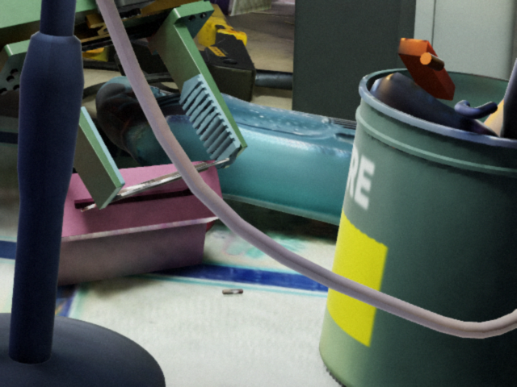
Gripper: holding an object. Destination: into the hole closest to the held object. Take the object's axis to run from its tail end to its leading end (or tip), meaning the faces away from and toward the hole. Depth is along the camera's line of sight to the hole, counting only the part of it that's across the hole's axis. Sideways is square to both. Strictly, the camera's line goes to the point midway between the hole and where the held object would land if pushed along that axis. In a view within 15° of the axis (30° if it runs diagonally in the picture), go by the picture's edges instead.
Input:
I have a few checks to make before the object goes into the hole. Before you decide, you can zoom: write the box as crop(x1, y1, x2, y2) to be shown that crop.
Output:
crop(0, 40, 260, 300)
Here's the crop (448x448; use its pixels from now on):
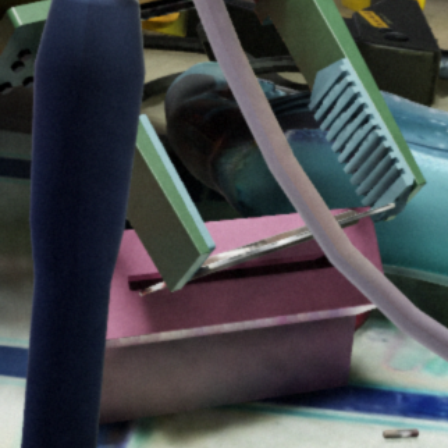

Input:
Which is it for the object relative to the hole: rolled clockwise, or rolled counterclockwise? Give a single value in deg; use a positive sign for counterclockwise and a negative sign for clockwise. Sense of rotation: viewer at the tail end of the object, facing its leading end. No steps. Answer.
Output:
10

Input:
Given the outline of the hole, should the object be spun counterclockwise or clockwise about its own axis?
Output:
clockwise

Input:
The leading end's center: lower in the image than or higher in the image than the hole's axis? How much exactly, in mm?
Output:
higher, 3 mm

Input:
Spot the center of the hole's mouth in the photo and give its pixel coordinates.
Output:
(235, 271)

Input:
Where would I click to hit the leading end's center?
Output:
(234, 262)

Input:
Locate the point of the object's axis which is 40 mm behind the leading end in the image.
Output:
(299, 235)

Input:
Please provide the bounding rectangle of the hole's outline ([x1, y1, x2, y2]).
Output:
[127, 252, 335, 290]

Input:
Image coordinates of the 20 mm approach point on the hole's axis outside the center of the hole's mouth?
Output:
(266, 257)

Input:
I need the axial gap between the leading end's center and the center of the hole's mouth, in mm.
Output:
1 mm

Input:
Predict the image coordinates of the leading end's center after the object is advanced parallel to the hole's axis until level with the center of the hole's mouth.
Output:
(233, 263)

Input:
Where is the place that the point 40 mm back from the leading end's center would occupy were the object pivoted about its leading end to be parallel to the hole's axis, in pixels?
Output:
(299, 234)
